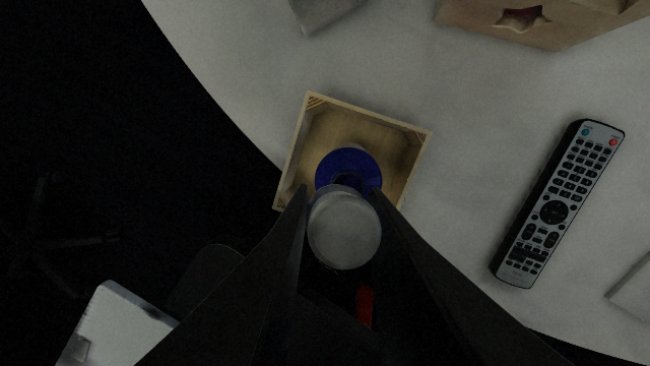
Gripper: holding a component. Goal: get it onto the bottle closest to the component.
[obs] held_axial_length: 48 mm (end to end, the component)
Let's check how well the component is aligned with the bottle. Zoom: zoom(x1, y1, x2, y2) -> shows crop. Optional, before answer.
zoom(240, 140, 430, 330)
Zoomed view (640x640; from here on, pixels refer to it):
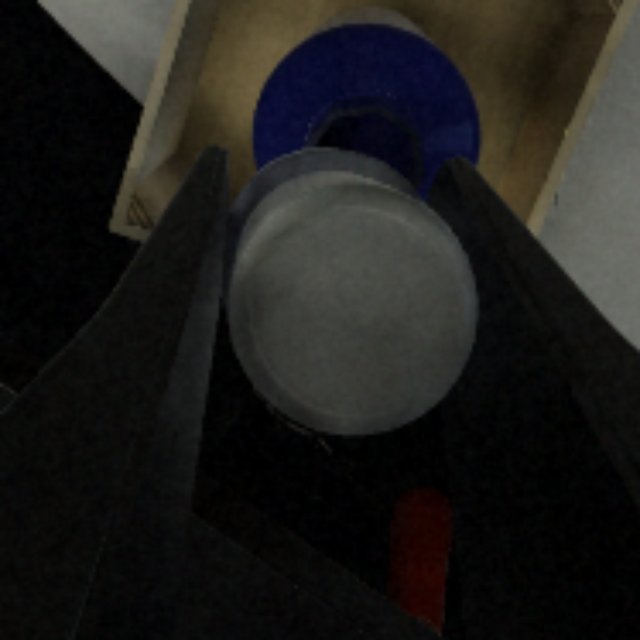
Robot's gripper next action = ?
Tilt the component's back end 7° left and 11° toward the bottom of the picture, pivoting on its leading end. Move the component 0.59 cm right and 0.41 cm toward the top of the picture. Then slide it straight on.
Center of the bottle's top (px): (363, 164)
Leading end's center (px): (321, 247)
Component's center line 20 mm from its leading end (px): (333, 267)
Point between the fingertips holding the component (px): (324, 167)
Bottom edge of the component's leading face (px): (321, 346)
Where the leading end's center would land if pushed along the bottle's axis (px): (332, 184)
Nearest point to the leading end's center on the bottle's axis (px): (361, 221)
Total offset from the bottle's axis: 0.72 cm
